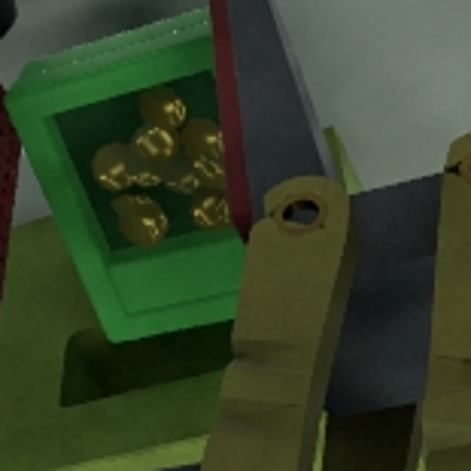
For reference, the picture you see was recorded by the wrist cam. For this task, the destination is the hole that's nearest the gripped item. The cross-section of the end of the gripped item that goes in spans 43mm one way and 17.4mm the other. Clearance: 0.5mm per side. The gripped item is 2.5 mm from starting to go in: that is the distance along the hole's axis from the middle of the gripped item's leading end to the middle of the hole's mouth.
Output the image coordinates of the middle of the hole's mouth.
[165, 343]
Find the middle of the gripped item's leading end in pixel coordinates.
[220, 297]
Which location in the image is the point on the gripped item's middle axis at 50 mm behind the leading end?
[125, 66]
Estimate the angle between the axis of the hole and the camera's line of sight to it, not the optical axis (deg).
48°
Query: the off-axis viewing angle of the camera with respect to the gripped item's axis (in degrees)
57°
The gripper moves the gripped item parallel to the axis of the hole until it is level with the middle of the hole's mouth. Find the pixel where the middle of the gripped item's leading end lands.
[225, 306]
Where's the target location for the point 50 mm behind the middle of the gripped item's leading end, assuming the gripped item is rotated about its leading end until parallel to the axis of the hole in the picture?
[104, 98]
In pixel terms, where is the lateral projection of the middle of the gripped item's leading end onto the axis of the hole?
[159, 335]
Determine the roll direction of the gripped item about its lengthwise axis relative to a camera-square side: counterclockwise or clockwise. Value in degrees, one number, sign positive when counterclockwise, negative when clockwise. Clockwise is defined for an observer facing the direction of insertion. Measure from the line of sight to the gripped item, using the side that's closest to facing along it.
-15
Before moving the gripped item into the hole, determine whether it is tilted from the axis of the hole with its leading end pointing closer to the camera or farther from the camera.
closer
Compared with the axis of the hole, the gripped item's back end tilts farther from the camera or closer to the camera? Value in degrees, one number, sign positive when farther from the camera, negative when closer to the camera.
8
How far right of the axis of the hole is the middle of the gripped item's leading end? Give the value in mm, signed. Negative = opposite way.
14
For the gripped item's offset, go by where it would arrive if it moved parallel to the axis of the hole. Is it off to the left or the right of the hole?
right
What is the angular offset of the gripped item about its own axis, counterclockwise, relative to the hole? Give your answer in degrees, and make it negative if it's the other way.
0
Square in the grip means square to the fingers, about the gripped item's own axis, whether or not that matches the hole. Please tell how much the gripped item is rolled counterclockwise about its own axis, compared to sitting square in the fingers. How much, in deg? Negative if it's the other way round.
0
